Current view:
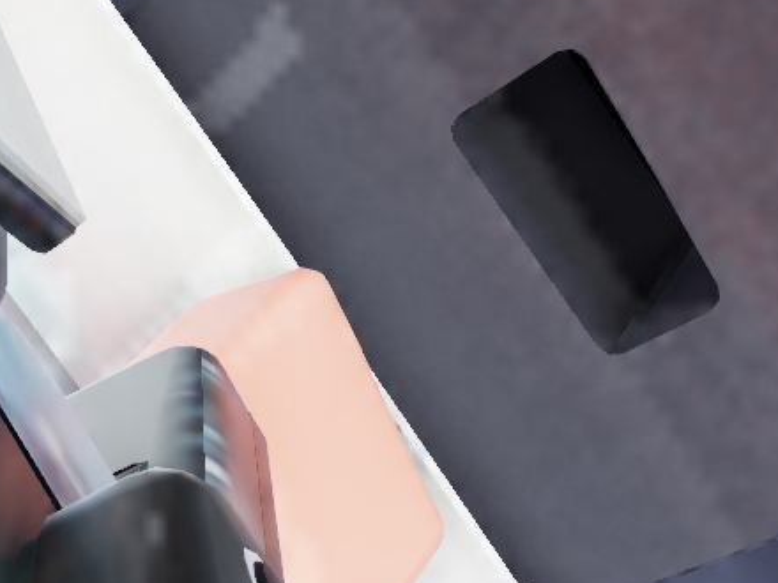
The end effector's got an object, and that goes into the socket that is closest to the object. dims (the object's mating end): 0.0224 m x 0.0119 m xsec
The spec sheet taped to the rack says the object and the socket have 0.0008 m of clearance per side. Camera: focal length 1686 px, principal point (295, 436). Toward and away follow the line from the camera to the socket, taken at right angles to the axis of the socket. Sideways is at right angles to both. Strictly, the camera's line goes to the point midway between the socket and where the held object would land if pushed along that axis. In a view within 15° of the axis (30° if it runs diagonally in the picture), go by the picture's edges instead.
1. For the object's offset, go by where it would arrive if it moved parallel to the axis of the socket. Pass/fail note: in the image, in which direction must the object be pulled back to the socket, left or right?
Right
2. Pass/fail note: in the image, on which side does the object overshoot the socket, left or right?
Left
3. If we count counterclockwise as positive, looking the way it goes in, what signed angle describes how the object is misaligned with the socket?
-11°
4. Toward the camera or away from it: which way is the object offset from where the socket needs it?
Away
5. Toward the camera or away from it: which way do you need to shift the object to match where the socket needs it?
Toward
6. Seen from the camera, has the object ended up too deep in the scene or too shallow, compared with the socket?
Too deep
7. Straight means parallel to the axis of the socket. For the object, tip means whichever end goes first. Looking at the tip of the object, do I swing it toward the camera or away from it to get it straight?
Away
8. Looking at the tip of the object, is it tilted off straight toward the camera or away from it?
Toward
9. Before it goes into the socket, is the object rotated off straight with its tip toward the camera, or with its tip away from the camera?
It's rotated with its tip toward the camera.
